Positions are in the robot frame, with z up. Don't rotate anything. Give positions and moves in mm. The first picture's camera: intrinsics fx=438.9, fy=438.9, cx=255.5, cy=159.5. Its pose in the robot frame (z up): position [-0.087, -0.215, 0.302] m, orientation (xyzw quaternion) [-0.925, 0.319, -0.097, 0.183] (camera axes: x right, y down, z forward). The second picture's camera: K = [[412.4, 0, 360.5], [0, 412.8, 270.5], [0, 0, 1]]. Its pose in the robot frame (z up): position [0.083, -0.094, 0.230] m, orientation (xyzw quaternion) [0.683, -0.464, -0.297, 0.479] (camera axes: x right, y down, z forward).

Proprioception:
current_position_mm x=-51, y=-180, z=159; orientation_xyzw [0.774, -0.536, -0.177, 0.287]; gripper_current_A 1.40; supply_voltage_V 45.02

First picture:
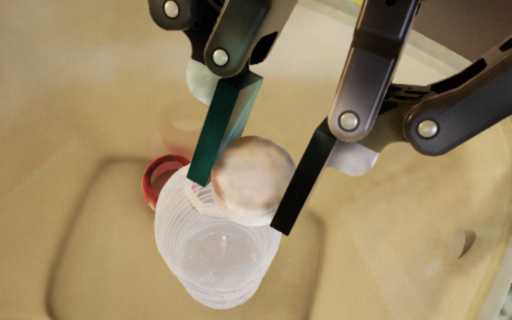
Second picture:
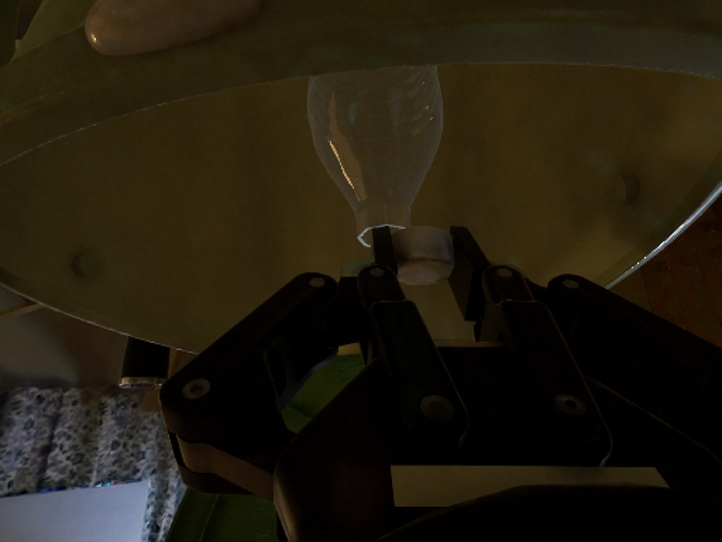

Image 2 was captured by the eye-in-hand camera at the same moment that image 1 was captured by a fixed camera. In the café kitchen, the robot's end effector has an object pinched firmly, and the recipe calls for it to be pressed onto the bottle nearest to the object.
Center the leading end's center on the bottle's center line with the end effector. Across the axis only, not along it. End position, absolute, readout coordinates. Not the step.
x=-58, y=-168, z=159

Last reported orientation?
[0.774, -0.536, -0.177, 0.287]
